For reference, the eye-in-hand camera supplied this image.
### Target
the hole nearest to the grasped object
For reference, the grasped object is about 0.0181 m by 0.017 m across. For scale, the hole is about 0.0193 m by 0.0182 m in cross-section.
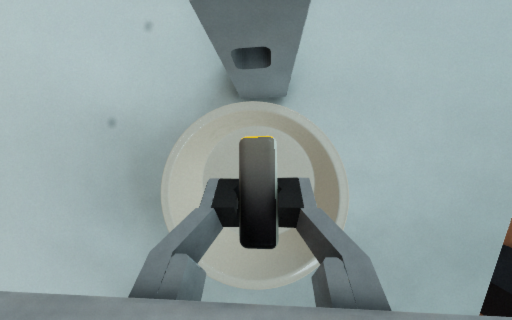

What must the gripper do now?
Tilt the grasped object's rear end 6° away from the viewer, pivoting on its leading end. Move the grasped object 2.5 mm to the left and 0.9 mm away from the viewer. Then slide it straight in.
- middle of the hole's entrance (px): [251, 59]
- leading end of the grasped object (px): [258, 138]
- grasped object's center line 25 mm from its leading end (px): [258, 187]
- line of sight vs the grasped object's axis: 79°
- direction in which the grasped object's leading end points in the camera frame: [-0.01, -1.00, 0.07]
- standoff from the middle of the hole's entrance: 39.8 mm
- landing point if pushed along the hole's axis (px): [256, 58]
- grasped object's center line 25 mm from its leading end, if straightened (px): [259, 187]
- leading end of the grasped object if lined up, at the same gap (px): [253, 138]
